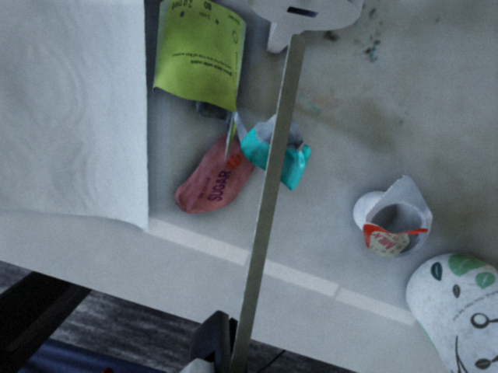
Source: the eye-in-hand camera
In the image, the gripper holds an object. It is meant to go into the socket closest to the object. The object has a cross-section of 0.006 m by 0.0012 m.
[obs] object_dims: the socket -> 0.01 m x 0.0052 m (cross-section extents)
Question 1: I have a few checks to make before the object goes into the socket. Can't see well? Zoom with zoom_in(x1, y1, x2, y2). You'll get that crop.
zoom_in(200, 0, 360, 160)
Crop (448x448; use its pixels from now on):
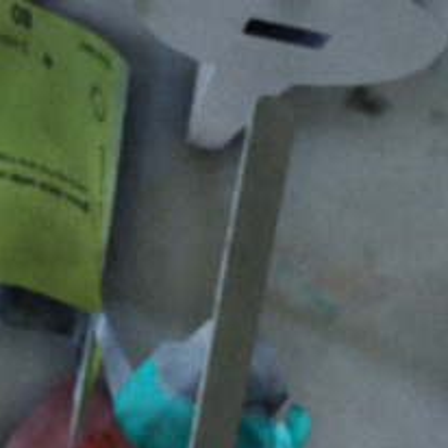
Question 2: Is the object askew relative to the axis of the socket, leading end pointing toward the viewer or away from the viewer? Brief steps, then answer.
If it were straight, the object would be seen about 75° from end-on
It's seen about 65° from end-on
Its rear end leans 75 - 65 = 10° toward the viewer, so its leading end points away from the viewer
So: Away
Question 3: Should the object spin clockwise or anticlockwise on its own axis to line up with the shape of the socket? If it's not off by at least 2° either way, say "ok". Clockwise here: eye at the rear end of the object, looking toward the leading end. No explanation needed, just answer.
Anticlockwise
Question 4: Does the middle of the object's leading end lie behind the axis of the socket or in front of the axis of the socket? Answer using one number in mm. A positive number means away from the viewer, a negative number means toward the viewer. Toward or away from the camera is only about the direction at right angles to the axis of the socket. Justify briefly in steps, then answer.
Leading end at [276, 98], socket at [286, 34]
Gap along the axis ≈ 5.6 mm
Pushed straight in, it lands at [286, 49]
Its miss has a component of 15.5 px away from the viewer
Scale that way ≈ 3.03 px/mm
Offset = 15.5 / 3.03 = 5.1 mm
So: 5.1
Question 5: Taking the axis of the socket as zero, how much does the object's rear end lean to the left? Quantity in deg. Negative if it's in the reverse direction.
-1
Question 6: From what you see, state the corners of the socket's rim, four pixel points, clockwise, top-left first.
[249, 17], [332, 35], [319, 49], [241, 32]
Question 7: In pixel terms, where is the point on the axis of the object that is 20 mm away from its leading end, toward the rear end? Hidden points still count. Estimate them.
[247, 257]
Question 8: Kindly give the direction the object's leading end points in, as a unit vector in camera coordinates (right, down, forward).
[0.17, -0.98, -0.09]
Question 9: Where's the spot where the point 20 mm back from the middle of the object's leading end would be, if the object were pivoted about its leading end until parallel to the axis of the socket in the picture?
[244, 262]
